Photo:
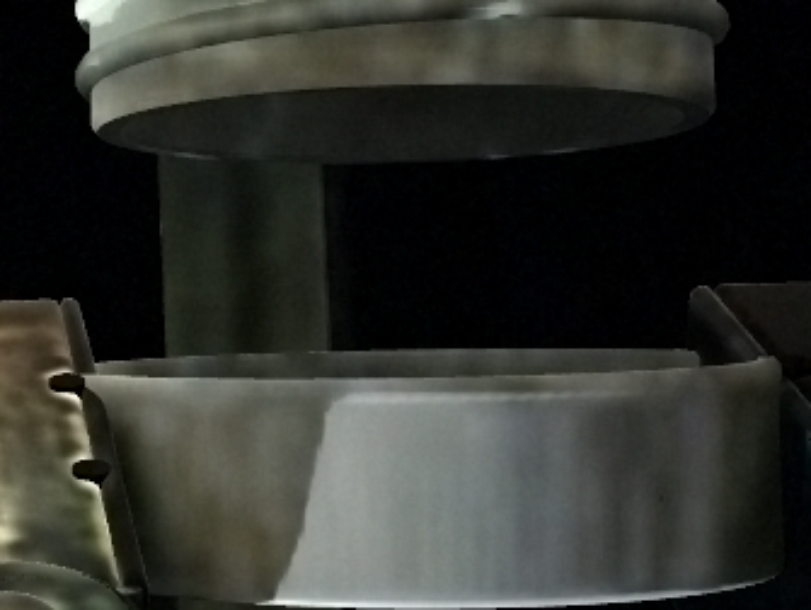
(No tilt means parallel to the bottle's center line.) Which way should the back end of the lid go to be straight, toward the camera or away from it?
Toward the camera, by 5°.

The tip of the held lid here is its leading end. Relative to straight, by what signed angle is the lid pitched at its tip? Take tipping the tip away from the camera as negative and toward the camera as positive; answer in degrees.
+5°
